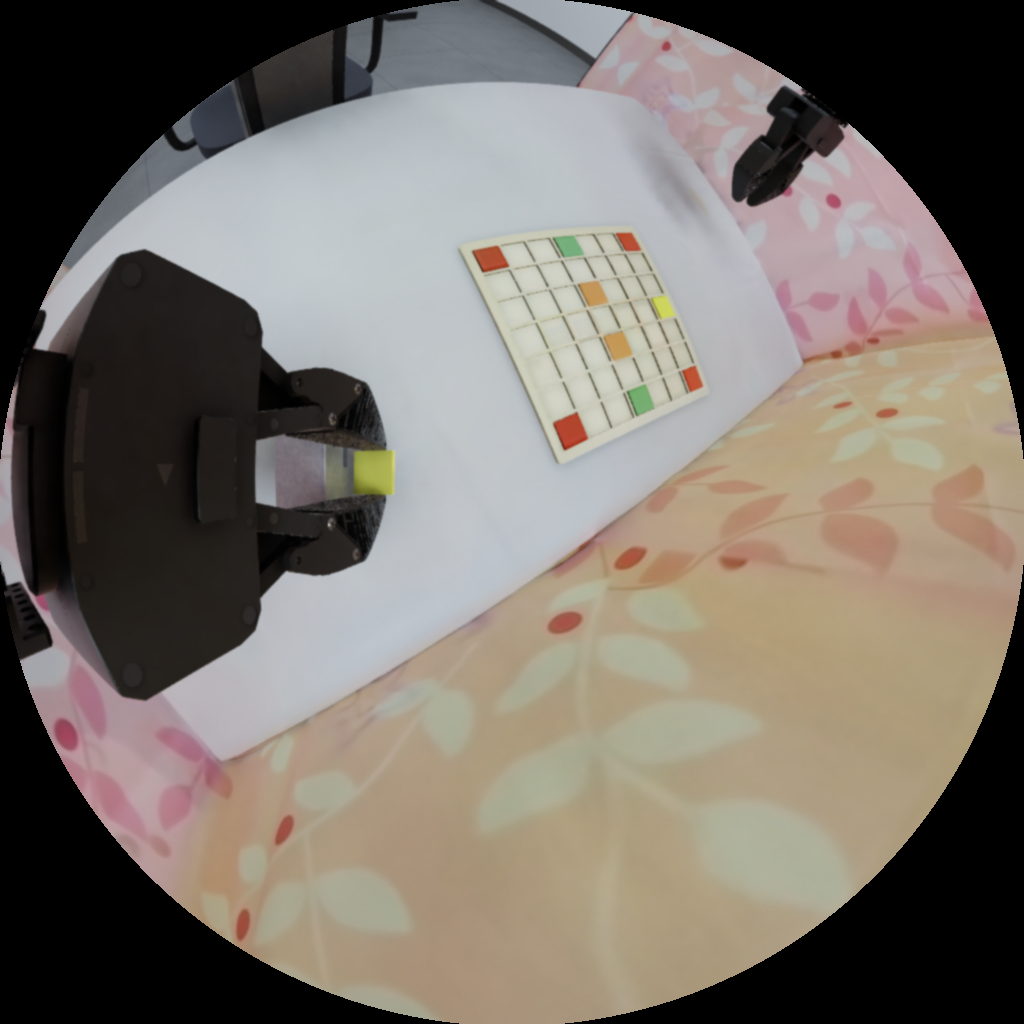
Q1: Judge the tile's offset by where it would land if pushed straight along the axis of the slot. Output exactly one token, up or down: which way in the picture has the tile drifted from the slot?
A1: down
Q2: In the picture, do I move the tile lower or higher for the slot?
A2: Move it higher in the picture.
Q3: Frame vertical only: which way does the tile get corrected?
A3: Toward the top
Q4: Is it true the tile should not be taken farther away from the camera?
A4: Yes
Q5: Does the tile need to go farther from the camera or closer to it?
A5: Closer to the camera, by 4 mm.
